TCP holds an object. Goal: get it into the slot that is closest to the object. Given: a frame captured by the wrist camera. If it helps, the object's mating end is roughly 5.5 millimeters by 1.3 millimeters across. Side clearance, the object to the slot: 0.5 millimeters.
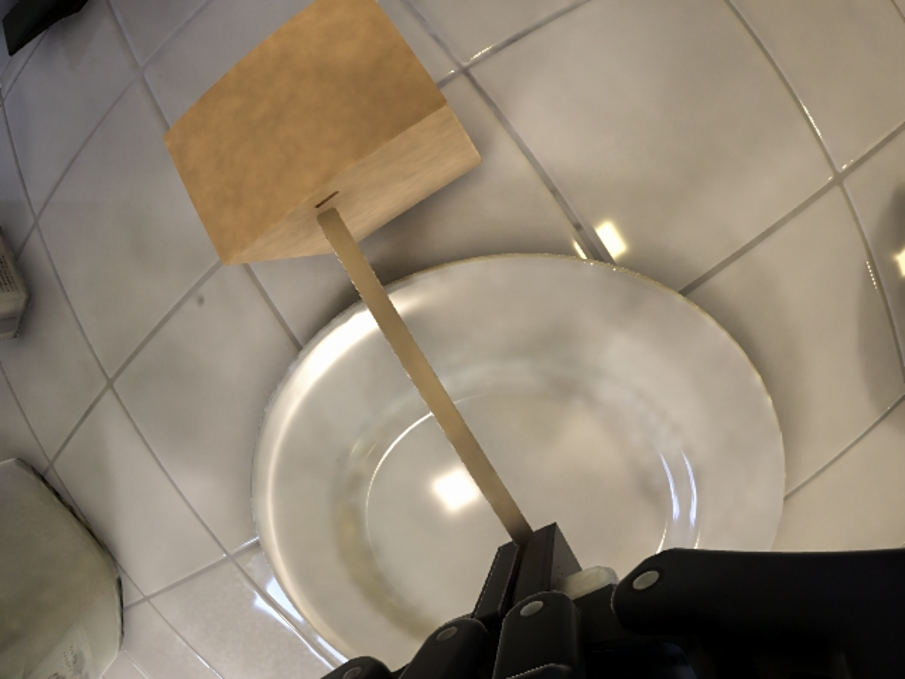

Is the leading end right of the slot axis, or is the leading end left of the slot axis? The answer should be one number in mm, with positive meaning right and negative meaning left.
-1.9
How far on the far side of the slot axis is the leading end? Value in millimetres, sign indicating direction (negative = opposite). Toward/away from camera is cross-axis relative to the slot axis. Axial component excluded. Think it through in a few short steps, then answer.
Leading end at (324, 212), slot at (326, 199)
Gap along the axis ≈ 0.9 mm
Pushed straight in, it lands at (323, 209)
Its miss has a component of 6.3 px away from the camera
Scale that way ≈ 1.22 px/mm
Offset = 6.3 / 1.22 = 5.2 mm
Answer: 5.2
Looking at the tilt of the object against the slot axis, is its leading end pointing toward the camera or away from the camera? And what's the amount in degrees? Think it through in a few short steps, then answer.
Leading end at (324, 212)
50 mm back along its center line: (434, 398)
If it were straight, that would be at (434, 395)
The difference has a component of 4.8 px toward the camera
At about 0.84 px/mm, that's 4.8 / 0.84 = 5.7 mm
Its tail end leans asin(5.7 / 50) = 7° that way, so its leading end points away from the camera
Answer: Away, 7°
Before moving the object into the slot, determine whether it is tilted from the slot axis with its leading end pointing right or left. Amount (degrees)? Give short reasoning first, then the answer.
Leading end at (324, 212)
50 mm back along its center line: (434, 398)
If it were straight, that would be at (434, 395)
The difference has a component of 1.2 px left
At about 4.38 px/mm, that's 1.2 / 4.38 = 0.3 mm
Its tail end leans asin(0.3 / 50) = 0° that way
Answer: 0°
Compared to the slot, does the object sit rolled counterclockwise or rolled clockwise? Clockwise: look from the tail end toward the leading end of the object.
Clockwise
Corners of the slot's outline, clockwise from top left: (313, 207), (336, 190), (340, 191), (318, 207)
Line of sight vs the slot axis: 73°
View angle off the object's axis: 68°
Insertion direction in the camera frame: [-0.51, -0.85, -0.11]
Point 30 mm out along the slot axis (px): (394, 314)
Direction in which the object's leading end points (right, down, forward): [-0.52, -0.86, 0.01]
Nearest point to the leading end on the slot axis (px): (328, 202)
